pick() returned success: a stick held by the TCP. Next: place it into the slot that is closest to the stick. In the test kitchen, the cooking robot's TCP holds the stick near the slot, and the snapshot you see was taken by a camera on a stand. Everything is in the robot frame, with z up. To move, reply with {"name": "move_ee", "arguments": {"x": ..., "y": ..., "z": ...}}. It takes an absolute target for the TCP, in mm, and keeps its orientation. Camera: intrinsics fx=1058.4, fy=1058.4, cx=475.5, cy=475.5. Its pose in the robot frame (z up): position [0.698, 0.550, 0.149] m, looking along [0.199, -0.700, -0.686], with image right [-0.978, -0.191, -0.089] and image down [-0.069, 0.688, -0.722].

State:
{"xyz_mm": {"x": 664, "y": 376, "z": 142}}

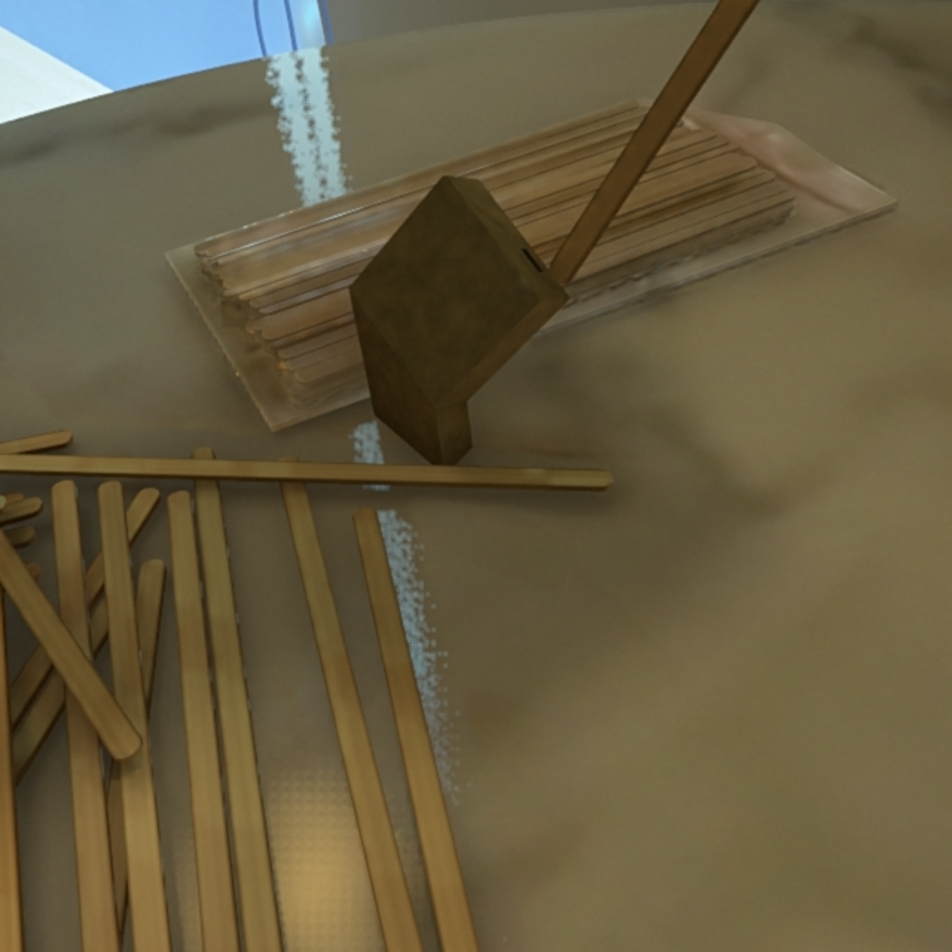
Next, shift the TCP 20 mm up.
{"name": "move_ee", "arguments": {"x": 664, "y": 376, "z": 162}}
